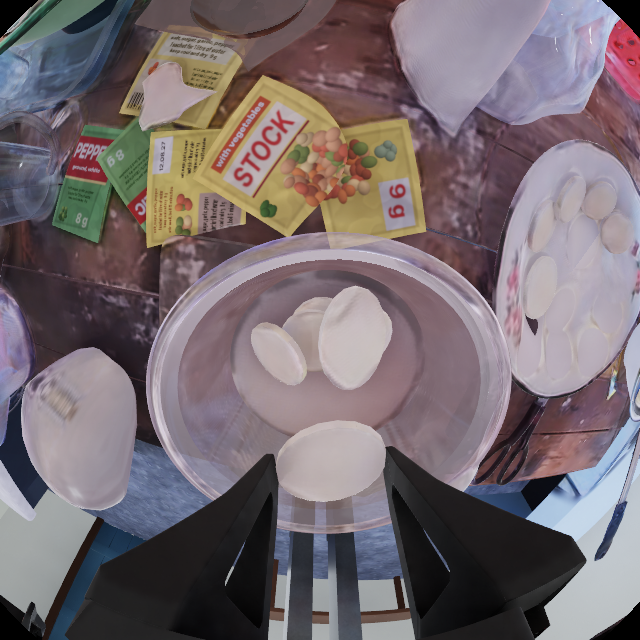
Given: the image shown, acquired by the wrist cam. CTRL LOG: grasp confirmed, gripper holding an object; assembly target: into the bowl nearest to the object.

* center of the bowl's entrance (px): (332, 441)
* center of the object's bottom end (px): (330, 460)
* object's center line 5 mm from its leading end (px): (330, 469)
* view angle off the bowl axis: 44°
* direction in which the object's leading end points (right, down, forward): [-0.01, -0.29, 0.96]
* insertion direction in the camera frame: [0.00, -0.35, 0.94]
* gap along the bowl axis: 19.7 mm
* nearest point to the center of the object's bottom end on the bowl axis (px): (334, 474)
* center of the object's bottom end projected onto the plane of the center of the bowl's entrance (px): (328, 427)

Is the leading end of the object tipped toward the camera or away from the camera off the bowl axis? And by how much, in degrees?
4° away

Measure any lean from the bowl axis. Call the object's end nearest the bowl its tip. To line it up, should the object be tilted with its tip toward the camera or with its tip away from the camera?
Tilt it 4° with its tip toward the camera.

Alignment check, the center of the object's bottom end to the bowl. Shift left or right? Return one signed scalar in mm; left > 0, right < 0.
-1.5

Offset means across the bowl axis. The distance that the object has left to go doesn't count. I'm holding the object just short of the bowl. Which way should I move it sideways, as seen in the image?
Right.

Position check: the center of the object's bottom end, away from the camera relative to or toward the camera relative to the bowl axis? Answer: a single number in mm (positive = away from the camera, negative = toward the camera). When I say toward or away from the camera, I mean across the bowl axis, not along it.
-8.8

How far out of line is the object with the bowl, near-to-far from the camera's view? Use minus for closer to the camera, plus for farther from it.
-8.8 mm
